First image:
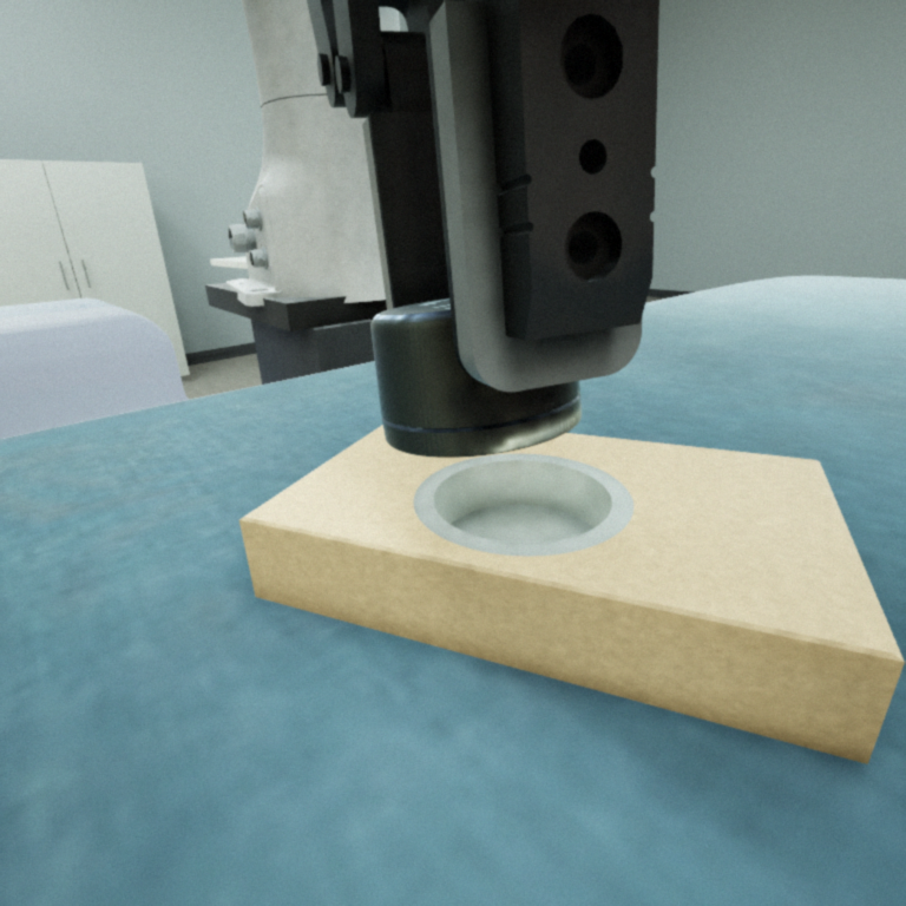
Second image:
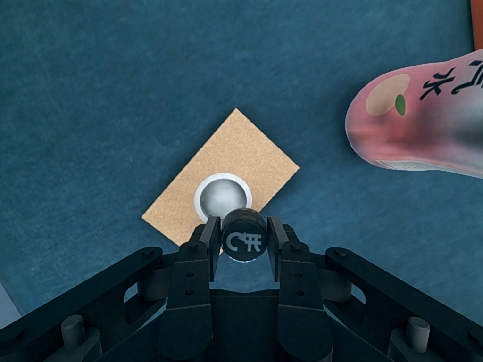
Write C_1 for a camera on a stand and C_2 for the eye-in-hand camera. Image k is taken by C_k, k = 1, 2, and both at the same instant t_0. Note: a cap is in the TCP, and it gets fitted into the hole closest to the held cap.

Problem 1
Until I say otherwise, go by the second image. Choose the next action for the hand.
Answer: Swing the cap's rear end 6 degrees right and 3 degrees to the near side, pivoting on its leading end. Shift the cap 11 mm left and 15 mm to the near side. Then guide it straight in.

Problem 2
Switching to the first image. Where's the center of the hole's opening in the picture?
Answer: (521, 495)

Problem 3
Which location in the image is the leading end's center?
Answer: (482, 424)

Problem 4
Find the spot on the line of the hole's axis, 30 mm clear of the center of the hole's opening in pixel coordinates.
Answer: (523, 347)

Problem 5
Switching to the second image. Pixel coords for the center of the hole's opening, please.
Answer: (223, 201)

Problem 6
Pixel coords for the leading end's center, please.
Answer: (244, 228)

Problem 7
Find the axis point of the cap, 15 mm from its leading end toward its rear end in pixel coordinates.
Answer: (243, 239)

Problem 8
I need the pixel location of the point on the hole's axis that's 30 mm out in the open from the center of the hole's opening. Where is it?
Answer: (224, 214)

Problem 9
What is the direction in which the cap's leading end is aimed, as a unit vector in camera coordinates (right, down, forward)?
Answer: [0.02, -0.25, 0.97]

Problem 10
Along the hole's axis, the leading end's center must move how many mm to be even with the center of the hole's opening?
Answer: 22 mm

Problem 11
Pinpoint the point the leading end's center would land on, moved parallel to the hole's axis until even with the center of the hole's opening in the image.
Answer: (241, 218)

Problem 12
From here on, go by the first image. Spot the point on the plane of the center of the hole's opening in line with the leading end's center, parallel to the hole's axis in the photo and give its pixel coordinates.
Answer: (484, 542)
